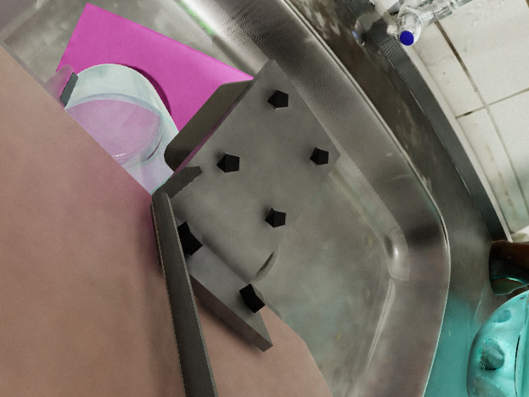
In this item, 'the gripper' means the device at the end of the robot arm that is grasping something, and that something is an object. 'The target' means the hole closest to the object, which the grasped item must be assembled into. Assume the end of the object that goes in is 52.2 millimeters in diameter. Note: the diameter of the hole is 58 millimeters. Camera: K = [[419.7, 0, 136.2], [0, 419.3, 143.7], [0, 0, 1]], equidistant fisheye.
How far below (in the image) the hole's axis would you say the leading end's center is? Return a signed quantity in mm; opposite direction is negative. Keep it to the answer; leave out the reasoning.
-3
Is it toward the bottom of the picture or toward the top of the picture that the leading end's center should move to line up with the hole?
down
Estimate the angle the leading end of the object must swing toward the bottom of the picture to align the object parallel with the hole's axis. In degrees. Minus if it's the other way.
16.1
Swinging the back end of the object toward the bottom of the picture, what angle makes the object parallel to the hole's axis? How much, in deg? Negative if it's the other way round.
-16.1
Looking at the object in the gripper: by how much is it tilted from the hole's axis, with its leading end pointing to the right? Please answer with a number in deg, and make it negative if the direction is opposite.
-10.8
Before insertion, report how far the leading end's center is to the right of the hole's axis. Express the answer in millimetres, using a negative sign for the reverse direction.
-1
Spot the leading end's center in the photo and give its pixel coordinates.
[109, 113]
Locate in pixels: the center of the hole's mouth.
[114, 119]
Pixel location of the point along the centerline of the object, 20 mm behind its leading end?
[108, 127]
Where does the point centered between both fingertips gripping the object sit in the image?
[108, 143]
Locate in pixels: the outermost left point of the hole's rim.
[60, 119]
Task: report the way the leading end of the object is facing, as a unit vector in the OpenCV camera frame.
[-0.05, -0.38, 0.93]
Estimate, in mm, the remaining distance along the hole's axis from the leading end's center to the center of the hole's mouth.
Hard to tell when looking along the axis: probably 3 to 25 mm. A side view would help.
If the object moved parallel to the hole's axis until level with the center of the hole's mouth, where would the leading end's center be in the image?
[113, 113]
